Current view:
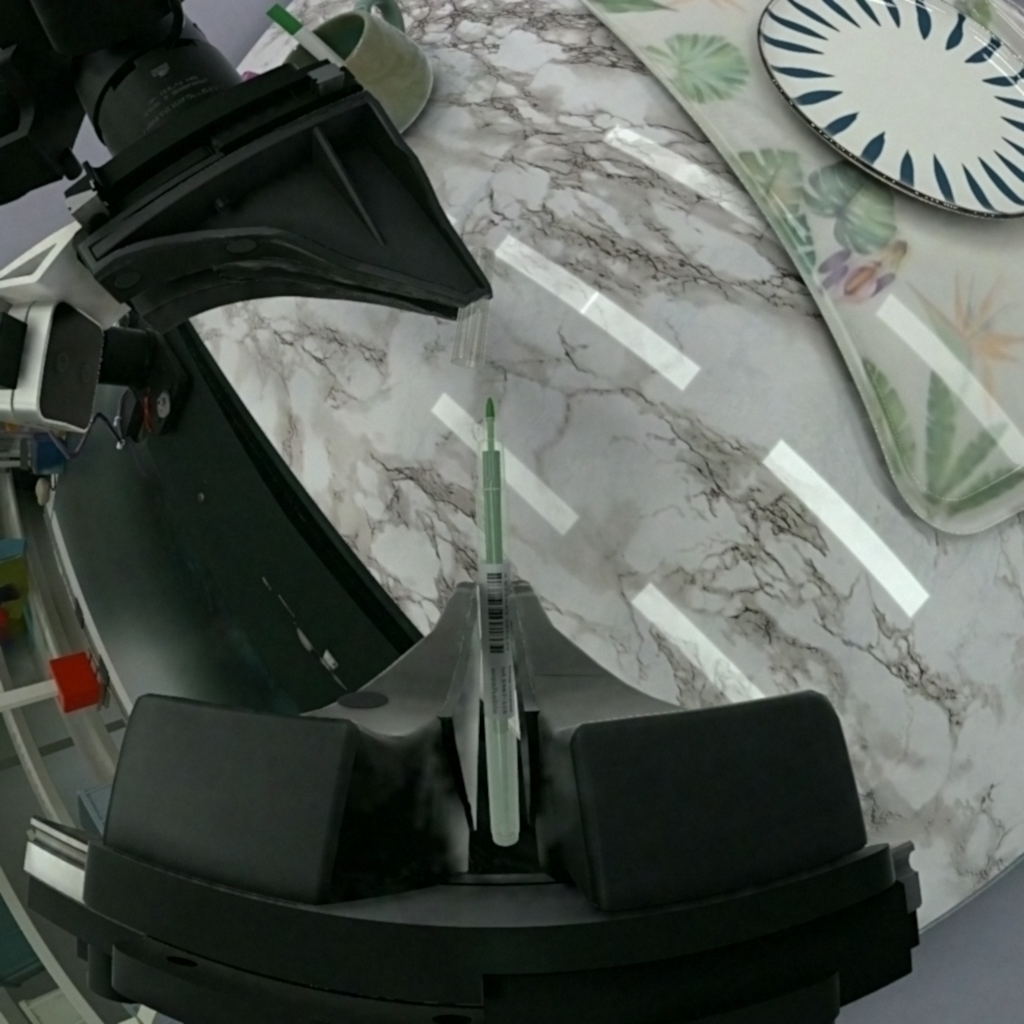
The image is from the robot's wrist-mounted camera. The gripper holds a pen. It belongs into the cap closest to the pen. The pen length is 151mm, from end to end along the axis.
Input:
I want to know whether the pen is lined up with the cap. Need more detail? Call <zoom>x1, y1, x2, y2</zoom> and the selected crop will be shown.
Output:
<zoom>430, 320, 590, 480</zoom>
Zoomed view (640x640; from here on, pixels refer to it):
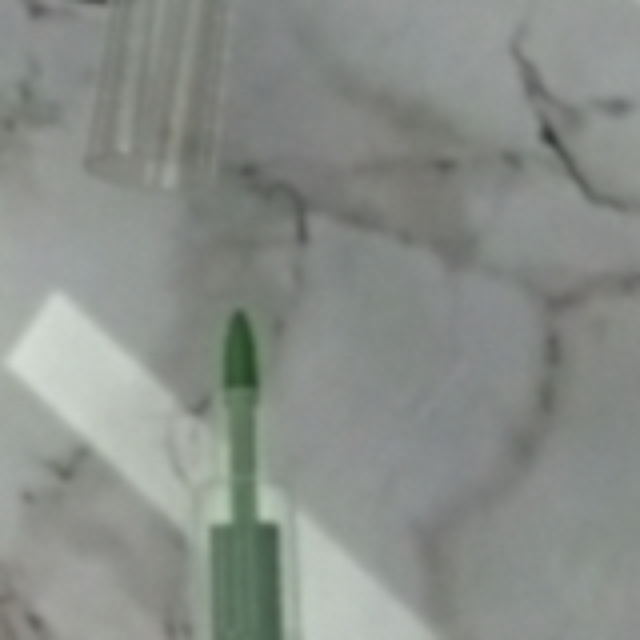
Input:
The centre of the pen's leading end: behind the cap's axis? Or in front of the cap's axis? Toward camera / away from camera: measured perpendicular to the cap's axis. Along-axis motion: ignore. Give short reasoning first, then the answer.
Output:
Leading end at [238, 308], cap at [147, 173]
Gap along the axis ≈ 12.4 mm
Pushed straight in, it lands at [257, 148]
Its miss has a component of 37.6 px toward the viewer
Scale that way ≈ 3.76 px/mm
Offset = 37.6 / 3.76 = 10.0 mm
Answer: in front
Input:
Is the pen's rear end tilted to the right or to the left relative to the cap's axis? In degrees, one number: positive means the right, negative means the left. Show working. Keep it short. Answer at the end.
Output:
Leading end at [238, 308]
10 mm back along its center line: [242, 443]
If it were straight, that would be at [223, 441]
The difference has a component of 18.8 px to the right
At about 13.73 px/mm, that's 18.8 / 13.73 = 1.4 mm
Its rear end leans asin(1.4 / 10) = 8° that way, so its leading end points to the left
Answer: 8
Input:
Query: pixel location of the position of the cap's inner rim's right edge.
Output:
[200, 179]
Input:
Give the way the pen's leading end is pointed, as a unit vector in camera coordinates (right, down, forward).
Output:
[-0.03, -1.00, -0.06]
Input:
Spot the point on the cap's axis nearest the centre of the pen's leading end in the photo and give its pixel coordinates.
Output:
[128, 324]
